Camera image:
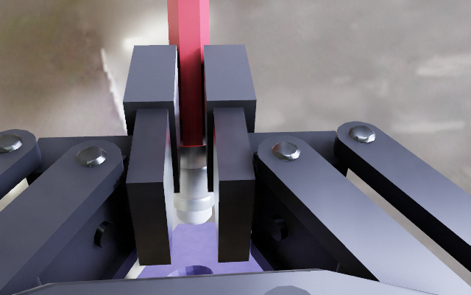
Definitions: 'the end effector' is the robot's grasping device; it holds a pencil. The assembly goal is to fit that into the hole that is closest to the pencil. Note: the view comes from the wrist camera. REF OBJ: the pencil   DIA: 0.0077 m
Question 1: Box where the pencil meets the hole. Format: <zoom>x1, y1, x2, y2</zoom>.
<zoom>0, 35, 260, 295</zoom>
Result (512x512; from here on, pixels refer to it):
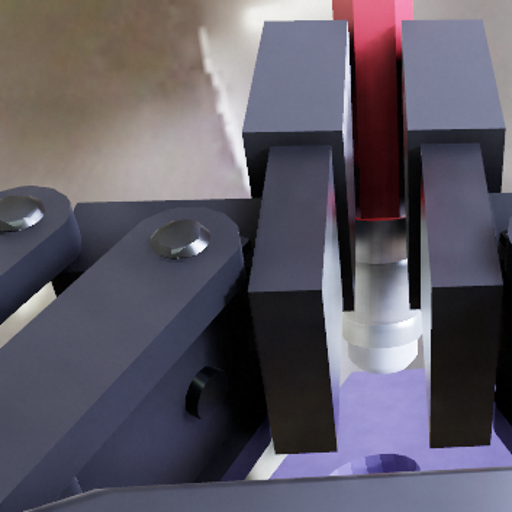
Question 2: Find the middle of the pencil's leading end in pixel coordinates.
[383, 362]
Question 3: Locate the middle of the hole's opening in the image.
[370, 481]
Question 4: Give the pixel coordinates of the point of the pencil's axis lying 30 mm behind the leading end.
[374, 51]
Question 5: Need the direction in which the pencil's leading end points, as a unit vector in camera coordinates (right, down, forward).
[0.00, 0.96, 0.28]
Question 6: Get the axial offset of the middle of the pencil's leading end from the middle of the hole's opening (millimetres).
12 mm
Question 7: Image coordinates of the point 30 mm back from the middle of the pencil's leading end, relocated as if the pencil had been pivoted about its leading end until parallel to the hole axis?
[320, 55]
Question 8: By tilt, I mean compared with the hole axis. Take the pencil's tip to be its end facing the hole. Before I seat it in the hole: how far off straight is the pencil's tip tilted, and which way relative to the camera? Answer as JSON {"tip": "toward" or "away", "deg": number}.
{"tip": "away", "deg": 2}
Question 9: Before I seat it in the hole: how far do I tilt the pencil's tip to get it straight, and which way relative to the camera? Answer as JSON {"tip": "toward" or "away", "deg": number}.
{"tip": "toward", "deg": 2}
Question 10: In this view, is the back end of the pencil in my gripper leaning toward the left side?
No
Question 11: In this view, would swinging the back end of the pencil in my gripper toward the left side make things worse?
No
